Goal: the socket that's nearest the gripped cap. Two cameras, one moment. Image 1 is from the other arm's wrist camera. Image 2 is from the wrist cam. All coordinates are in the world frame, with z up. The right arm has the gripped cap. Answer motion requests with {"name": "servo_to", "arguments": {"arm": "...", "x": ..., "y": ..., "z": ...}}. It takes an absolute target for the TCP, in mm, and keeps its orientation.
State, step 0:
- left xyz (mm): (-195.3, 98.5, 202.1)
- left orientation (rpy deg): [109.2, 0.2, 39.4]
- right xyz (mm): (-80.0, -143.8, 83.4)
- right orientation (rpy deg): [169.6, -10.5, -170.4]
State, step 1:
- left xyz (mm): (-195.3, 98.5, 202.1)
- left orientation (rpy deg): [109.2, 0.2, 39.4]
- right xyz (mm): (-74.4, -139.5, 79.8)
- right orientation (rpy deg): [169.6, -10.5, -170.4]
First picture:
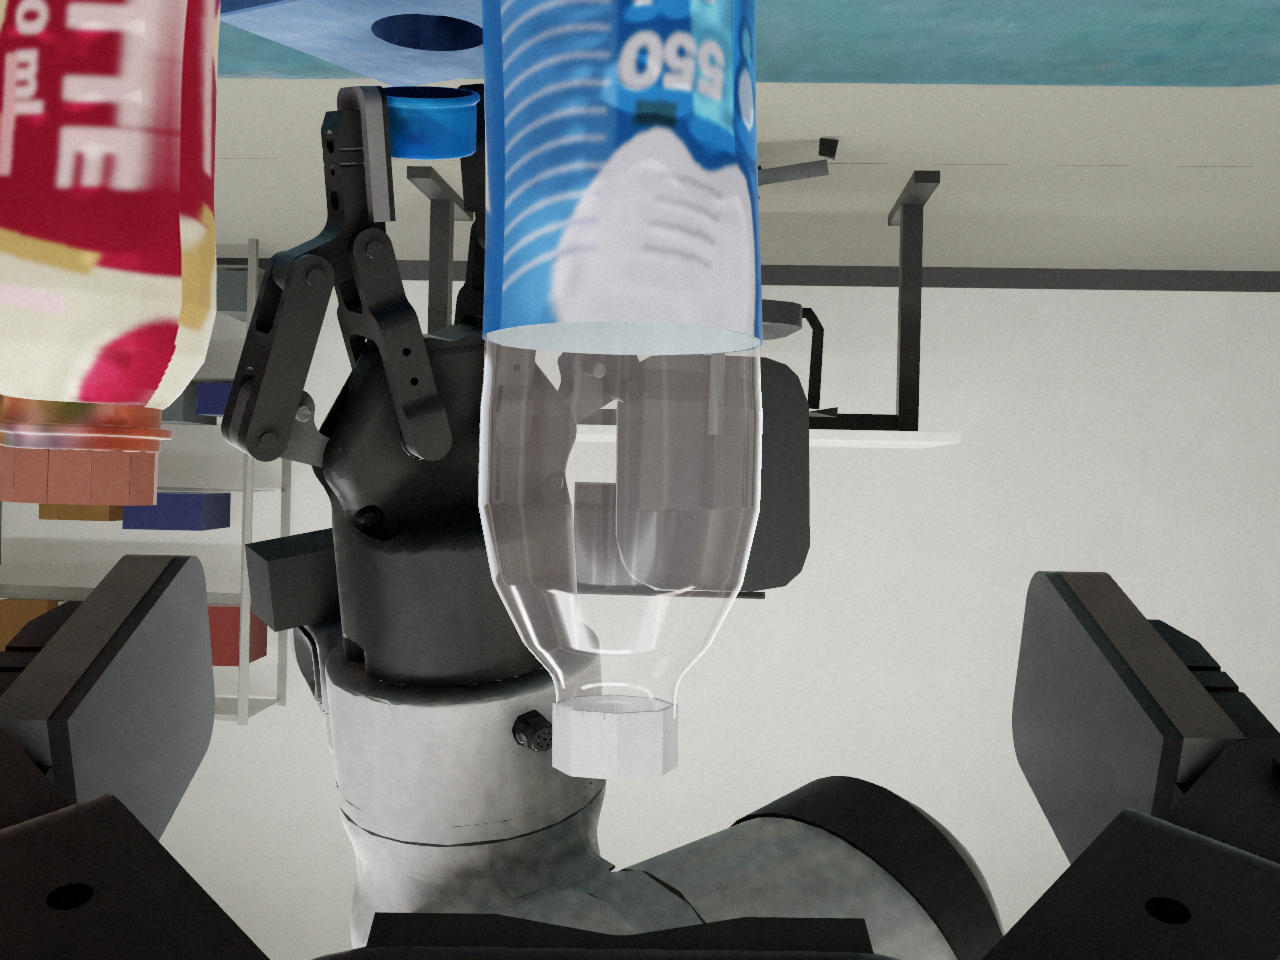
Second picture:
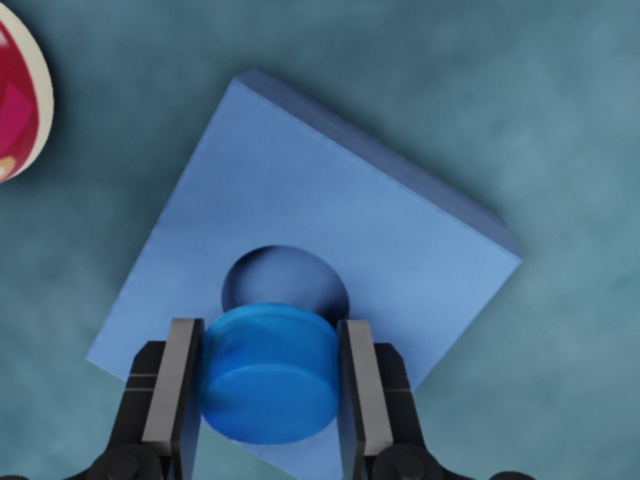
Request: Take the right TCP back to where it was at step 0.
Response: {"name": "servo_to", "arguments": {"arm": "right", "x": -80.0, "y": -143.8, "z": 83.4}}
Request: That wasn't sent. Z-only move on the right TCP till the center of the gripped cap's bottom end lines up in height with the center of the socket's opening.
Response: {"name": "servo_to", "arguments": {"arm": "right", "x": -74.4, "y": -139.5, "z": 63.6}}
